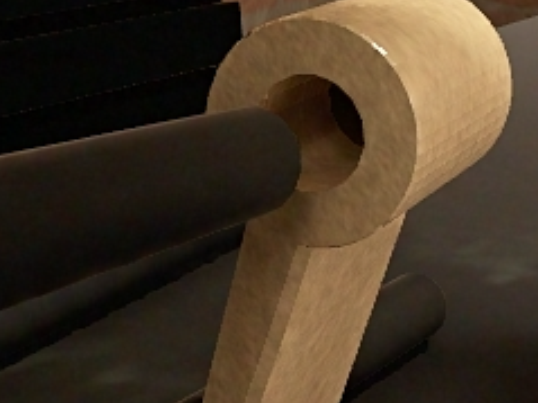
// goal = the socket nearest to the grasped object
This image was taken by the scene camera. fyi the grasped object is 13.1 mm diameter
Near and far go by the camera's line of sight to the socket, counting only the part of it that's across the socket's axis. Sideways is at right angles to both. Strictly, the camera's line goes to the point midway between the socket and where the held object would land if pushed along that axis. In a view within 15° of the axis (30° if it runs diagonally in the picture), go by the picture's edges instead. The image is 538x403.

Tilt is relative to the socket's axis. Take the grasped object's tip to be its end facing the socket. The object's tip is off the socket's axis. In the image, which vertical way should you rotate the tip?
Up
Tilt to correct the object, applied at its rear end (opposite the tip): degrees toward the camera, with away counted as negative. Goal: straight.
-3°
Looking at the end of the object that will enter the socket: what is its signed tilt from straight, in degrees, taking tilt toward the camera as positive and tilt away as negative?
-3°
